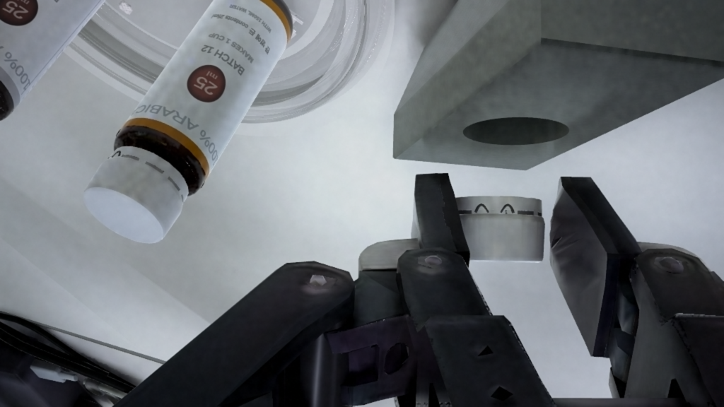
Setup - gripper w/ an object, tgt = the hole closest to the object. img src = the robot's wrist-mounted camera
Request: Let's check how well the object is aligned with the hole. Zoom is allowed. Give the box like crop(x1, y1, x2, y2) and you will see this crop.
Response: crop(370, 30, 640, 300)
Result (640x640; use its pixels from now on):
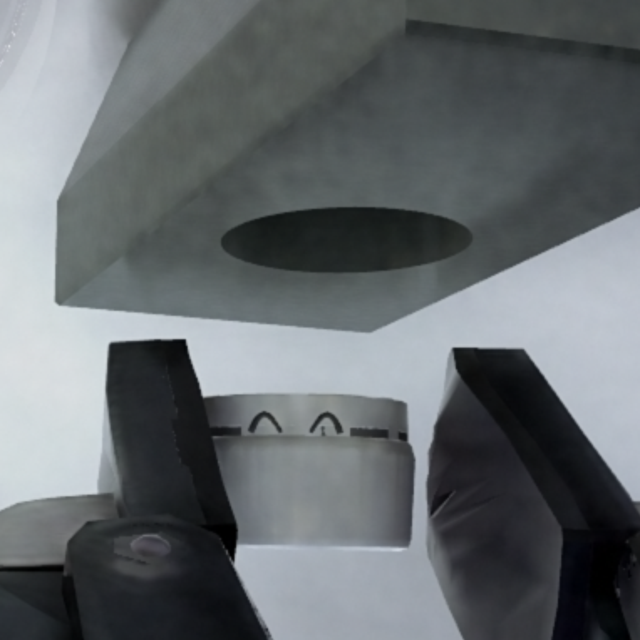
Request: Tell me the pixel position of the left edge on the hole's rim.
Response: [220, 244]
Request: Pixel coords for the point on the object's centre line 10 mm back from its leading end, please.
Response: [292, 510]
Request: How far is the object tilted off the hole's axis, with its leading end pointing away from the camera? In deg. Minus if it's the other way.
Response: -6
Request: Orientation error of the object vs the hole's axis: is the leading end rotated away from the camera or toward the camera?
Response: toward
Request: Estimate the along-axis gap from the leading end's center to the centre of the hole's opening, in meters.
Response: 0.0155
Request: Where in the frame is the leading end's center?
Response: [293, 402]
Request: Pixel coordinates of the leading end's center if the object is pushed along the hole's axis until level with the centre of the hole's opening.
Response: [293, 241]
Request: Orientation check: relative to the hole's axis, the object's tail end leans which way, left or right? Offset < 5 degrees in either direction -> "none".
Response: none
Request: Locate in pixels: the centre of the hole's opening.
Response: [345, 242]
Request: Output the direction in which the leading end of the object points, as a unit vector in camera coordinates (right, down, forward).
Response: [0.02, -1.00, 0.07]
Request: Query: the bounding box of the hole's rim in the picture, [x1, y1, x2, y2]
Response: [221, 207, 472, 272]
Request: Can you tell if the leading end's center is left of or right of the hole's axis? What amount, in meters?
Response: 0.0048 m left
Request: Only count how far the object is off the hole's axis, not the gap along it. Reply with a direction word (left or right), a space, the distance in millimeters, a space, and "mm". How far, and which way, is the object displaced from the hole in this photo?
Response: left 4.8 mm
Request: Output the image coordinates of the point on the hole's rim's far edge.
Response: [343, 273]
